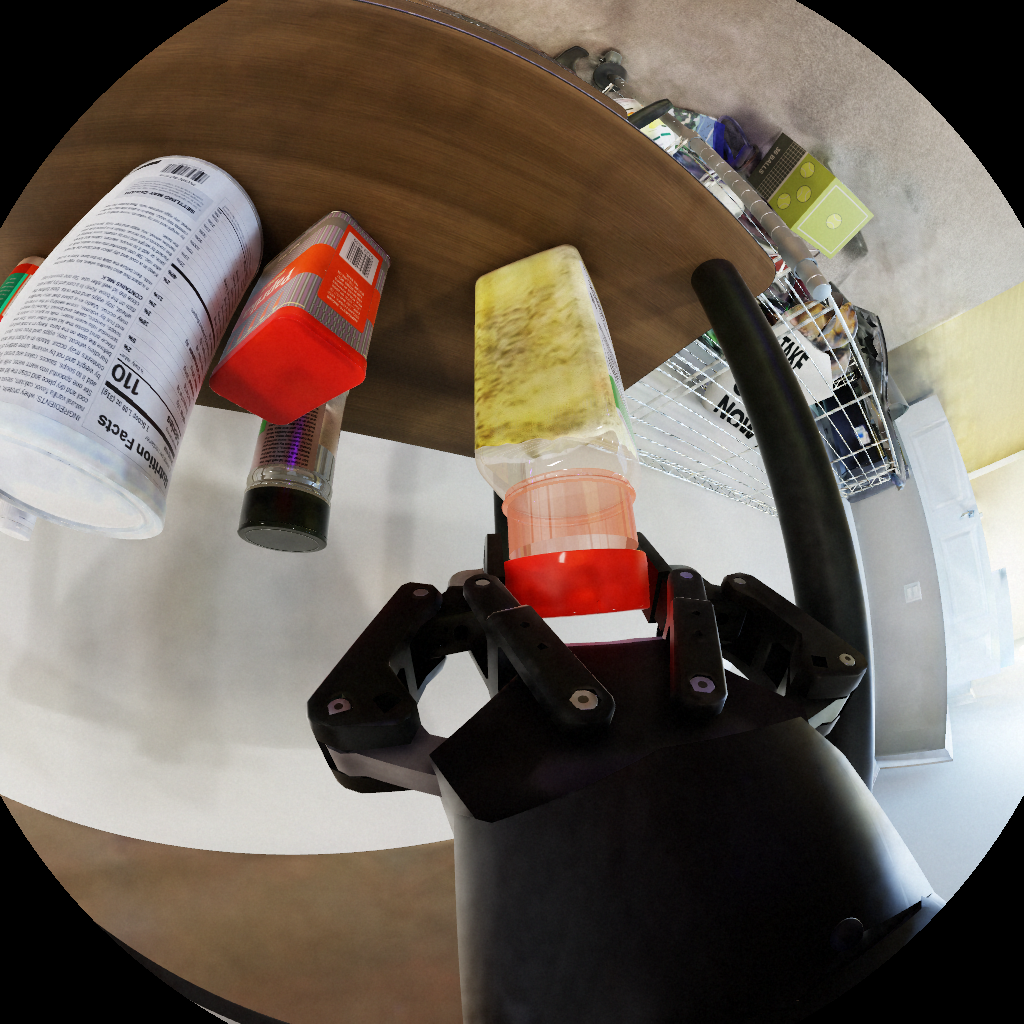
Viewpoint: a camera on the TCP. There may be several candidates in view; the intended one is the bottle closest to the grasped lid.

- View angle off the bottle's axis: 70°
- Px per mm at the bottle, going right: 2.6
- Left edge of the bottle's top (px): [502, 514]
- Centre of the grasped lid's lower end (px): [572, 561]

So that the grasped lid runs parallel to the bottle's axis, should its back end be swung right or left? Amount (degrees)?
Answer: Right, 1°

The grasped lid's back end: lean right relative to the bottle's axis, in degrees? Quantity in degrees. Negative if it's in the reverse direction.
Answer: -1
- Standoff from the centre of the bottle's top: 21.0 mm
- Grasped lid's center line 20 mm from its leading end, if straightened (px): [577, 614]
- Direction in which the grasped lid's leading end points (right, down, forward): [-0.05, -0.96, 0.26]

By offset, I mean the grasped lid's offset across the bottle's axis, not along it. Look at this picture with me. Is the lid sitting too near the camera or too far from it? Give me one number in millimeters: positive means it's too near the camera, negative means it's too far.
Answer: -2.1 mm

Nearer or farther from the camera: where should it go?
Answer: nearer
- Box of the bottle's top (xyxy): [502, 478, 636, 528]

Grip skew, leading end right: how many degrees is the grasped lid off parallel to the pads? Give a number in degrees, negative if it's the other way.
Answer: -2
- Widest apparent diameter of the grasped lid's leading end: 147 px
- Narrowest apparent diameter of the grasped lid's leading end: 20 px
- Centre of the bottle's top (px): [569, 507]

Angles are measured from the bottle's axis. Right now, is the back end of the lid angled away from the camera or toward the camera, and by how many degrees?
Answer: Away from the camera, 5 degrees

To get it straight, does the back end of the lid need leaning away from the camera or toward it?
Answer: Toward the camera
